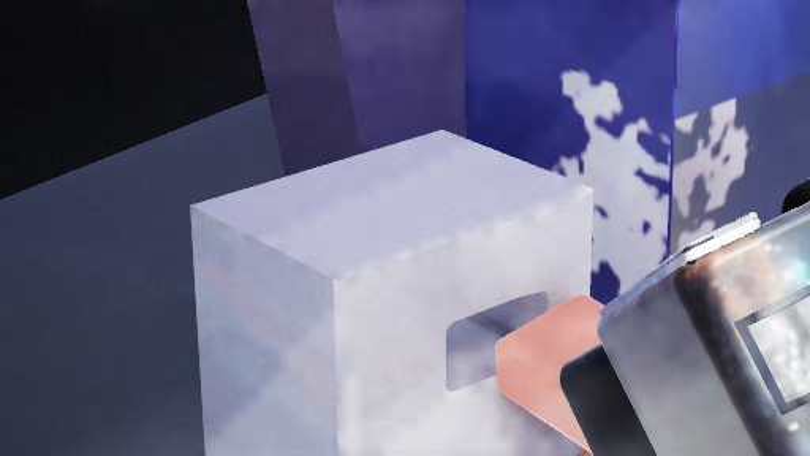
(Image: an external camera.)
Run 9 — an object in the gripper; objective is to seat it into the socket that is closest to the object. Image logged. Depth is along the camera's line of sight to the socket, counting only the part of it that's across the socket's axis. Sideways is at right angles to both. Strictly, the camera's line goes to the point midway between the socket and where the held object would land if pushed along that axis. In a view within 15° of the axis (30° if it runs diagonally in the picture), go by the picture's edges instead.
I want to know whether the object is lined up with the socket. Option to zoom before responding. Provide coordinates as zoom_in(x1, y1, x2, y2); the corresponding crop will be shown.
zoom_in(430, 156, 730, 456)
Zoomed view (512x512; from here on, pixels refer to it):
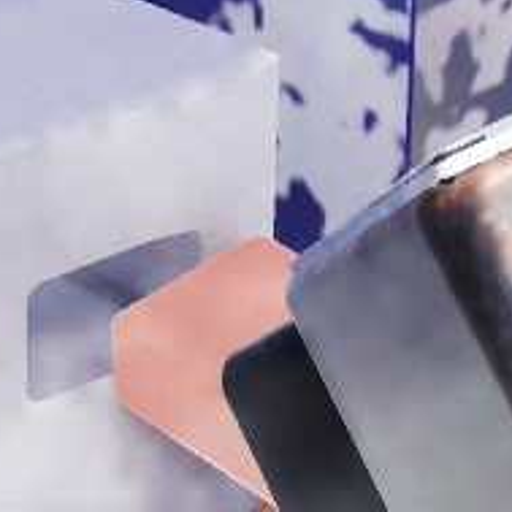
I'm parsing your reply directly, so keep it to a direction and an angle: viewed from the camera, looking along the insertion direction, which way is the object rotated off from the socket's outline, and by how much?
counterclockwise 10°
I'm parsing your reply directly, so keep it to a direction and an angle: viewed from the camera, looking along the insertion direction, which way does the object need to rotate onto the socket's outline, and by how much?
clockwise 10°
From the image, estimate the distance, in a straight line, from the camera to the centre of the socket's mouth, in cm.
32.2 cm
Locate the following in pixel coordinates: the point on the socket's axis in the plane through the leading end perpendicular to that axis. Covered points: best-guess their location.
(122, 317)
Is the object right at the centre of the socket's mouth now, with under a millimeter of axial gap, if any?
yes
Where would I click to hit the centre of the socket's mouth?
(116, 313)
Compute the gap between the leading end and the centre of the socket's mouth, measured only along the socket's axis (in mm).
1.0 mm
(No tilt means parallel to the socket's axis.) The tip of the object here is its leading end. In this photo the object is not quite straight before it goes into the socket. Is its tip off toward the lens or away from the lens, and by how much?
Toward the lens, 4°
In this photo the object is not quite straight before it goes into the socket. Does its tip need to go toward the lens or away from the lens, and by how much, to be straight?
Away from the lens, 4°
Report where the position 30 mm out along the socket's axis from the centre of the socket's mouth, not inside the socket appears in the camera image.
(328, 419)
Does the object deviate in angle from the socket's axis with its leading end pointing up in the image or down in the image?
up
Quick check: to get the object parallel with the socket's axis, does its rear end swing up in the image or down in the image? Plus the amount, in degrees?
up, 5°
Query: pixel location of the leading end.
(184, 309)
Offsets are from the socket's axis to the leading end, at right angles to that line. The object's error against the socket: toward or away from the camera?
Away
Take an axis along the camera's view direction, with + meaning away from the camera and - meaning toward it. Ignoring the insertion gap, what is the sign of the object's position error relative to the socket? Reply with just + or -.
+
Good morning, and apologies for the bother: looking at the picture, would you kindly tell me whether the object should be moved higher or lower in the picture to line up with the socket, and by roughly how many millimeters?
Lower, by 3.5 mm
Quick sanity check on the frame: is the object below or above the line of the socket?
Above
